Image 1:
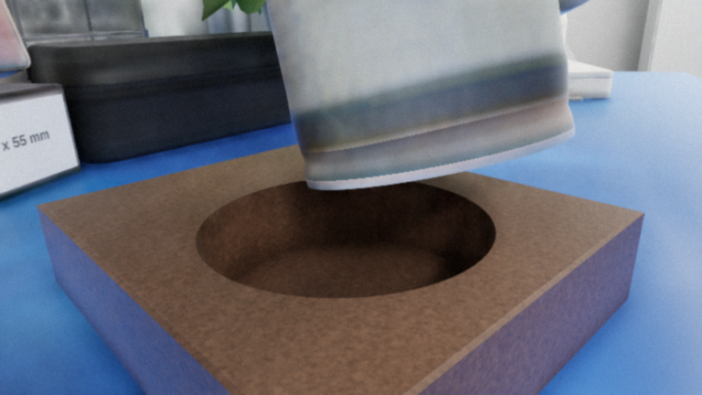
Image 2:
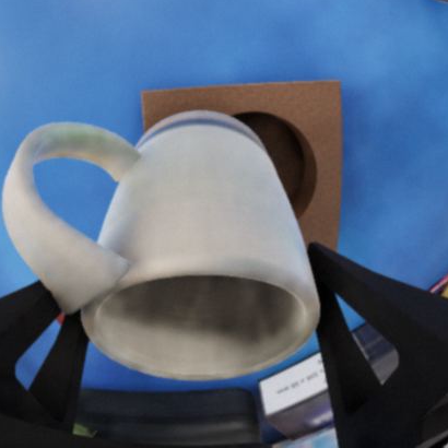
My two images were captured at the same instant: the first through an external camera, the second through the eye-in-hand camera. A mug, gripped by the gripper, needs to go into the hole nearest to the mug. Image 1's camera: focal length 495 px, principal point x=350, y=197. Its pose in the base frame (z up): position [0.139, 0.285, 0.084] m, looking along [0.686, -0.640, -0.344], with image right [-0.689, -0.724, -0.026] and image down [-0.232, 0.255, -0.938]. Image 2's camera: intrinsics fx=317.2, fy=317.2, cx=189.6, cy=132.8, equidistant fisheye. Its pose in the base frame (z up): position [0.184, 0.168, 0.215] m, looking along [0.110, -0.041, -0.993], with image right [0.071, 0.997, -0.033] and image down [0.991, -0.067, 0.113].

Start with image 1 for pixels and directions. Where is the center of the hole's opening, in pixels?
x=345, y=221
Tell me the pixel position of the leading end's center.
x=434, y=156
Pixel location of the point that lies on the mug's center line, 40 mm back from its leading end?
x=409, y=25
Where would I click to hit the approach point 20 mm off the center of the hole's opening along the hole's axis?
x=343, y=153
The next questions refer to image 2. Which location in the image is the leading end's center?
x=199, y=179
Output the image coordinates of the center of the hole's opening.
x=253, y=179
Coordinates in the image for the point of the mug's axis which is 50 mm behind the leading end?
x=202, y=237
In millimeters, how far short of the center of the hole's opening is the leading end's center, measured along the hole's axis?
13 mm
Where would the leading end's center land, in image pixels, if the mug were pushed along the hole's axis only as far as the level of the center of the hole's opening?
x=199, y=173
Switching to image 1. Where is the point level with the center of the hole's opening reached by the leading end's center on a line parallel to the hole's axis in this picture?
x=432, y=197
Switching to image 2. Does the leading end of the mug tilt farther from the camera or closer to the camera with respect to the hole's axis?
closer
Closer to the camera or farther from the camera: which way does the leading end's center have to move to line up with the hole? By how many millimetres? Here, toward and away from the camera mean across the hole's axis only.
farther, 14 mm
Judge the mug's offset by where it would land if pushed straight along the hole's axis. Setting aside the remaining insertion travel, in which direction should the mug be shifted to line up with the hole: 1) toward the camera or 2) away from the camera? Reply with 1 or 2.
2
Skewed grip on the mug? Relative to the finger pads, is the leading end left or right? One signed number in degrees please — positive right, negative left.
0
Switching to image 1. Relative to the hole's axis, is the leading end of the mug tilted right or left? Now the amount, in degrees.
right, 11°
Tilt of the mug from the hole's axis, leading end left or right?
right
